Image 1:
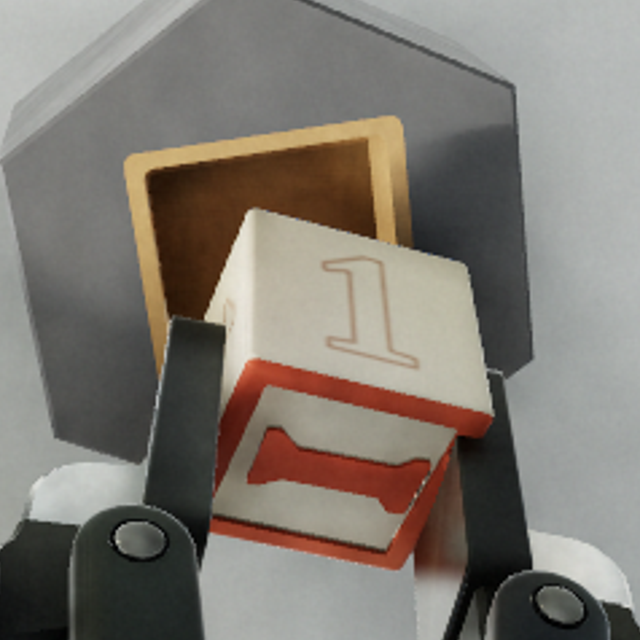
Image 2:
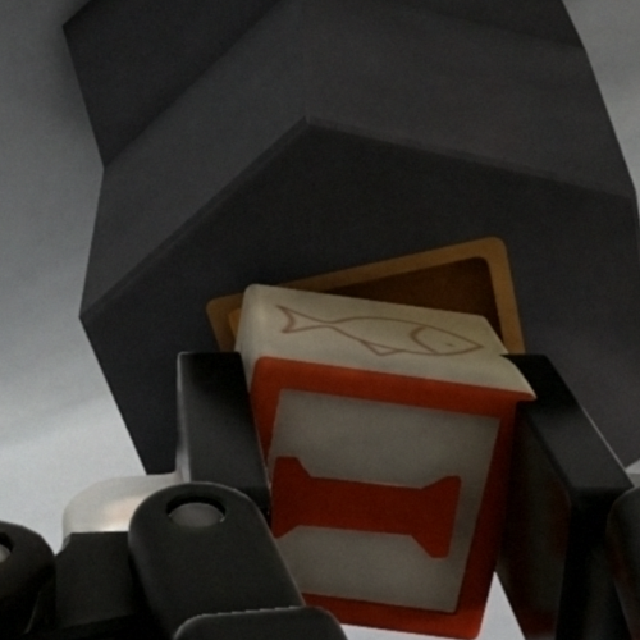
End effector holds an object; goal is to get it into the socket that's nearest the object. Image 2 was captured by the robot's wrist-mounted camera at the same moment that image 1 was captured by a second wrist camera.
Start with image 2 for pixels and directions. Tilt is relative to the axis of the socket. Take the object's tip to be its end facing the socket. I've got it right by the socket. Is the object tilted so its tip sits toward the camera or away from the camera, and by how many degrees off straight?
Tip away from the camera, 20°
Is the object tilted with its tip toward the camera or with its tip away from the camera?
It's tilted 20° with its tip away from the camera.
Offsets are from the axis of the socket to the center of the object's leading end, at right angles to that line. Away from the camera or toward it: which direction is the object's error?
Toward the camera.
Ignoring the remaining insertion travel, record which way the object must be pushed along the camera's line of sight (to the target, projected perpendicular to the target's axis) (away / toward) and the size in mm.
Away, 3.8 mm
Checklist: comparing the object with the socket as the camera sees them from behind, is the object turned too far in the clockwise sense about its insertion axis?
Yes
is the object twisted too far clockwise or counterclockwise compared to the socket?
clockwise
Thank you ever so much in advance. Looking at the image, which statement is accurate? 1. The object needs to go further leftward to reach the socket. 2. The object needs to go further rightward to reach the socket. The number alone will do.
2
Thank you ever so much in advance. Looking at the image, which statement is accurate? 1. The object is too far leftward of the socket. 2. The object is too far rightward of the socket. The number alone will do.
1
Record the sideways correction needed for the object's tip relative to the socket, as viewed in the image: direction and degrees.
Right, 5°
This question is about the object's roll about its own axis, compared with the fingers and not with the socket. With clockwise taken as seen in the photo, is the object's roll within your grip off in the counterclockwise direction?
No
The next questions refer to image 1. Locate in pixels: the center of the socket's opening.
(279, 267)
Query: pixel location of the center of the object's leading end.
(321, 316)
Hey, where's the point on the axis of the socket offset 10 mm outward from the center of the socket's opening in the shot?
(287, 290)
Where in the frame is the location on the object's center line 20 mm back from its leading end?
(326, 419)
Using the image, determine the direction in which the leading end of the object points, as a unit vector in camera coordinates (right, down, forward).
[-0.03, -0.66, 0.75]
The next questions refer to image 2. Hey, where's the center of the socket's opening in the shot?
(380, 383)
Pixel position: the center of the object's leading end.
(344, 411)
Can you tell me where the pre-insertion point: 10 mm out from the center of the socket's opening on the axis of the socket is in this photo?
(384, 432)
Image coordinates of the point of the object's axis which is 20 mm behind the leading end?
(360, 467)
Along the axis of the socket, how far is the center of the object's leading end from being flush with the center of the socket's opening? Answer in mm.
9.7 mm
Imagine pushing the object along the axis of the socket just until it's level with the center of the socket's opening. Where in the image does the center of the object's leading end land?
(342, 364)
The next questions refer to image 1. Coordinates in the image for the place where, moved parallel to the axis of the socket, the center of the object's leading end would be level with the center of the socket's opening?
(312, 292)
